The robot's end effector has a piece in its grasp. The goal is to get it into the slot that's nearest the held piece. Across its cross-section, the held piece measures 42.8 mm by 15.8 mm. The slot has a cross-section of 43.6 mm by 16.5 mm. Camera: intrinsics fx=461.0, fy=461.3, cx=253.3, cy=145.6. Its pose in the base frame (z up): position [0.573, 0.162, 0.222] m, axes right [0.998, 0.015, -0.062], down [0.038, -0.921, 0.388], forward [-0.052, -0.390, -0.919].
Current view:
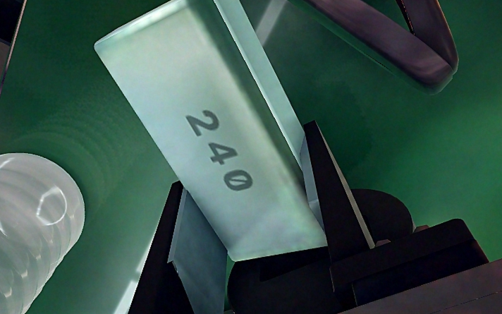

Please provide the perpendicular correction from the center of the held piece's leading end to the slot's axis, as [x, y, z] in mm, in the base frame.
[5.5, 3.0, -1.4]
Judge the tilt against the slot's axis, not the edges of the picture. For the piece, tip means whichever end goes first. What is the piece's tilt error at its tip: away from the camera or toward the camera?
The tip is off by 4° away from the camera.
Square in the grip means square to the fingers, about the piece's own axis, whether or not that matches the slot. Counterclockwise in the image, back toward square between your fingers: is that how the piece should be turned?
Yes
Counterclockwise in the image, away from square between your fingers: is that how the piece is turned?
No
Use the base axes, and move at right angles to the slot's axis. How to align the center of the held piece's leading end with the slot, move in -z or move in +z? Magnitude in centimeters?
-z, 0.14 cm
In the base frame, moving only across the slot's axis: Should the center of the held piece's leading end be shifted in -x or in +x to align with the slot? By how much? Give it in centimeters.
+x, 0.55 cm
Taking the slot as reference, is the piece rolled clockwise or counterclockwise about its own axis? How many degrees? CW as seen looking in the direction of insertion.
clockwise, 16°
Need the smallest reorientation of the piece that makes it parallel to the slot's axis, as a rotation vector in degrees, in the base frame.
[-3, -2, 1]
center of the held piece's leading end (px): [288, 240]
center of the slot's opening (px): [313, 248]
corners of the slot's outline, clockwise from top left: [261, 255], [366, 213], [374, 239], [259, 283]
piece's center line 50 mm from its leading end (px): [222, 124]
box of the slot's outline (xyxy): [259, 213, 374, 283]
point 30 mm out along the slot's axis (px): [276, 181]
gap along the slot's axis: 0.78 cm
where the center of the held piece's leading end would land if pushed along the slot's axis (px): [297, 256]
